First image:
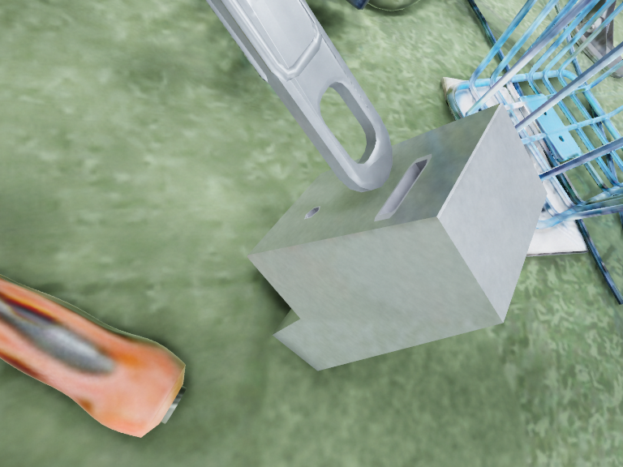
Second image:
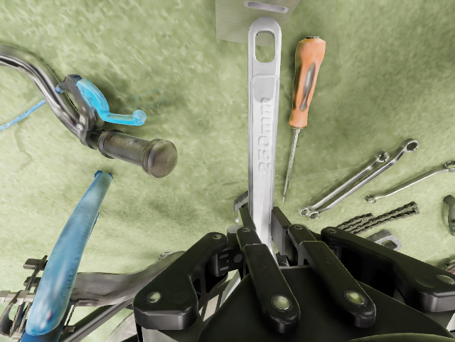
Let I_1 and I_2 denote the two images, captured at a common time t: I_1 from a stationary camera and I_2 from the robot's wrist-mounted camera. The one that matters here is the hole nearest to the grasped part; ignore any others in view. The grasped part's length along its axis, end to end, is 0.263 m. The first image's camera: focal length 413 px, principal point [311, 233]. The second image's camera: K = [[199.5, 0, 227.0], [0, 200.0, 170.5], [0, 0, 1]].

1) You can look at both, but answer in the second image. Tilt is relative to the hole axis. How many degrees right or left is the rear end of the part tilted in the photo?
7° right.
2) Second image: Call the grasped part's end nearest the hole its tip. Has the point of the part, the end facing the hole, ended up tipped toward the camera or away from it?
Away from it
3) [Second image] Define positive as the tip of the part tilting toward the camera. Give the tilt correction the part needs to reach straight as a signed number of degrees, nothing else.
3
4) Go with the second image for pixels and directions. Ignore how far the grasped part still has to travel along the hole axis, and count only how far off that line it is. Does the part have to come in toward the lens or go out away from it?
in
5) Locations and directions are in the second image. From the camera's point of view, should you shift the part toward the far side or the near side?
The near side
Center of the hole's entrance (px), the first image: [404, 185]
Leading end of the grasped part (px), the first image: [383, 179]
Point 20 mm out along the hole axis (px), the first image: [367, 127]
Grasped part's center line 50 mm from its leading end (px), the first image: [275, 22]
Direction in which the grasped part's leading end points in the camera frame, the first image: [0.58, 0.67, 0.46]
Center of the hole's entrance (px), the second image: [266, 7]
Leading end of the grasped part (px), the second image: [264, 17]
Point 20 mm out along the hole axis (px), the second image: [261, 39]
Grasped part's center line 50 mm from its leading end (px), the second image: [262, 90]
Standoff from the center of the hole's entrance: 4.2 mm
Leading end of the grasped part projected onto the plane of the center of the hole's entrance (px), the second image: [265, 11]
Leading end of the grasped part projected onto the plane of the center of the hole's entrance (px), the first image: [390, 191]
